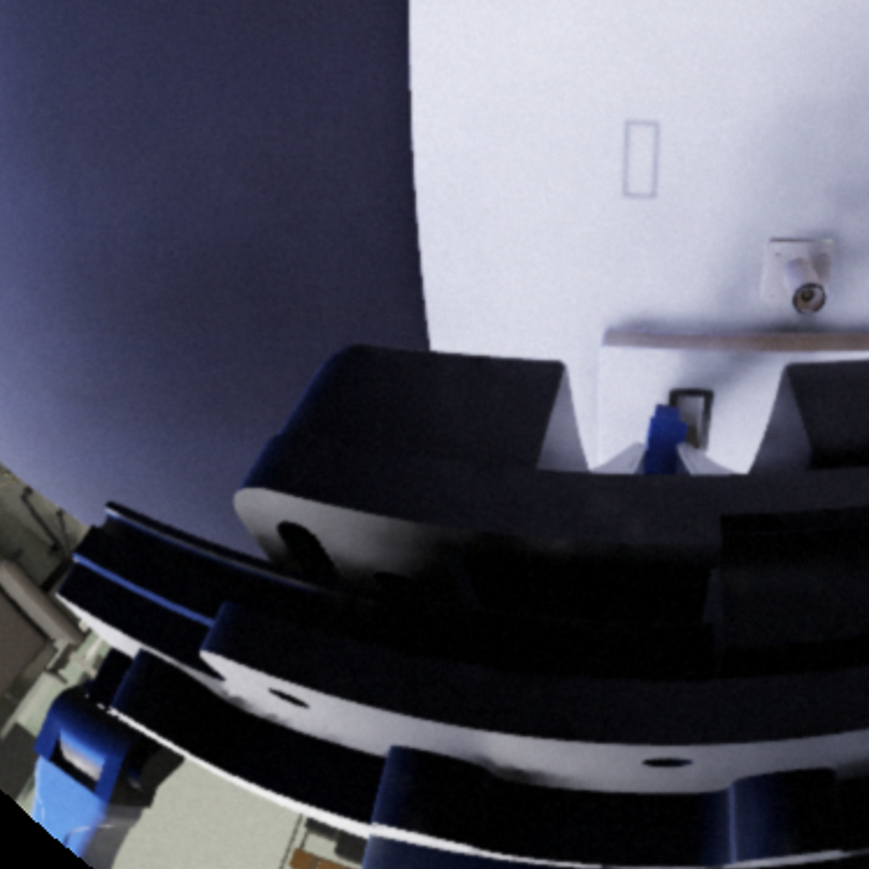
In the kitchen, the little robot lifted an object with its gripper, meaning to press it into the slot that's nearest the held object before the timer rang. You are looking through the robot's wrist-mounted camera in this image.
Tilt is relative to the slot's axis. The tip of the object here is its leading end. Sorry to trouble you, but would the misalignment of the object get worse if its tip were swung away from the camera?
Yes
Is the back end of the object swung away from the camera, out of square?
No
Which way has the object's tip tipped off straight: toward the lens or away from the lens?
Away from the lens, by 8°.
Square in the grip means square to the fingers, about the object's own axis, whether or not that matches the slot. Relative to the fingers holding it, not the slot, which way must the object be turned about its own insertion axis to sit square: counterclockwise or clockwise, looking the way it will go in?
Counterclockwise
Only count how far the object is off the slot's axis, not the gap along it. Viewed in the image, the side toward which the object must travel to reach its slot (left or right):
Right
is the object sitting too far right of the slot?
no
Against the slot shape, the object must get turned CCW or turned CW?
CCW
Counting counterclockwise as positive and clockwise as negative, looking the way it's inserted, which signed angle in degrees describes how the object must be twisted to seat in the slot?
8°
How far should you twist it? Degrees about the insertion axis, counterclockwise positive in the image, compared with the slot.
+8
